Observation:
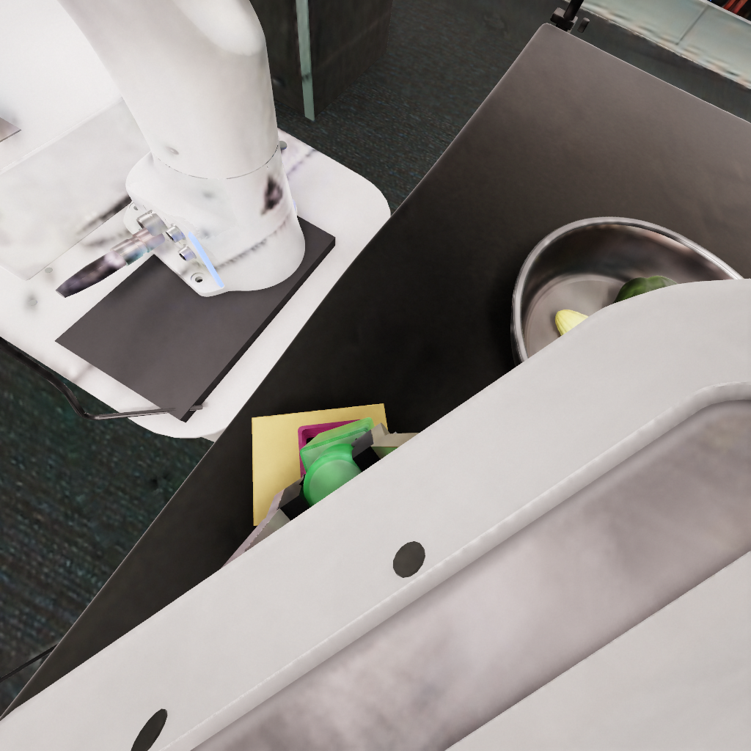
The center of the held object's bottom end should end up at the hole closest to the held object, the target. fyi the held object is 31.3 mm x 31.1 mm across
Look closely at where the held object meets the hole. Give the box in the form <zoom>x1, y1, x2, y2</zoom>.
<zoom>280, 370, 460, 550</zoom>
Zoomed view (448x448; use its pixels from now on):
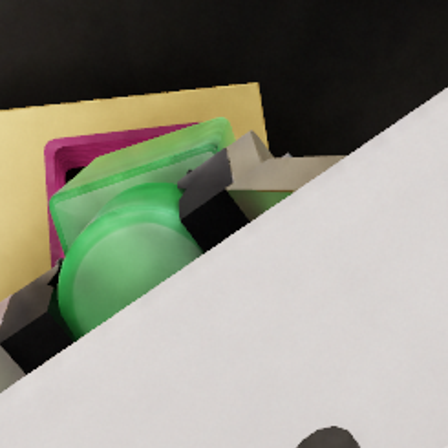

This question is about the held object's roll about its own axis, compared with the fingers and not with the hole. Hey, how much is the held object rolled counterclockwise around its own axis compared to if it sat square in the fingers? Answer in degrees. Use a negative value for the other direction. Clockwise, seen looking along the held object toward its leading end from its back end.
-16.1

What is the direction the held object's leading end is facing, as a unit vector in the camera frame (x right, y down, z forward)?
[0.04, 0.01, 1.00]

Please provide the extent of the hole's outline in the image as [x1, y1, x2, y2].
[52, 130, 223, 309]

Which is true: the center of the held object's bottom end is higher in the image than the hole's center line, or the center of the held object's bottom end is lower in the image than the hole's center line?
higher

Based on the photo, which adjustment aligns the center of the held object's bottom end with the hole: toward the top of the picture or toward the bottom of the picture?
down

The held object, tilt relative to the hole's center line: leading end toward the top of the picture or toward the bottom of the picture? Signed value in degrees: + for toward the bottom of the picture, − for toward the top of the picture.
-19.4

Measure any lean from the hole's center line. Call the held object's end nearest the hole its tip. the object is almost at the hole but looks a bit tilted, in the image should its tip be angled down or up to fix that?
its tip should be angled down.

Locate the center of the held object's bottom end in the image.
(182, 205)

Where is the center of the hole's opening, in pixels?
(136, 215)

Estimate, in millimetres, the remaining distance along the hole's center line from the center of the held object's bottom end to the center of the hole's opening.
Can't tell exactly when looking along the axis: roughly 0 to 18 mm. A look from the side would settle it.

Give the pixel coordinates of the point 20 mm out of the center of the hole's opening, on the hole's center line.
(137, 206)

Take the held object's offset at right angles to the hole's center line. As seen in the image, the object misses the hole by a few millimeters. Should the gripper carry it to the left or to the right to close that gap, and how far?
To the left, 9.5 mm

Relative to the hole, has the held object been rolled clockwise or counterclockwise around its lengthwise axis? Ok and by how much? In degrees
11.3° counterclockwise

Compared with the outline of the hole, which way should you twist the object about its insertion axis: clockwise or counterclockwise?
Twist it clockwise.

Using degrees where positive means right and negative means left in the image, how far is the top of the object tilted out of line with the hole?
-9.2°

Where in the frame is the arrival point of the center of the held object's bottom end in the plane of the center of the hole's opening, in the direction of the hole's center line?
(179, 209)
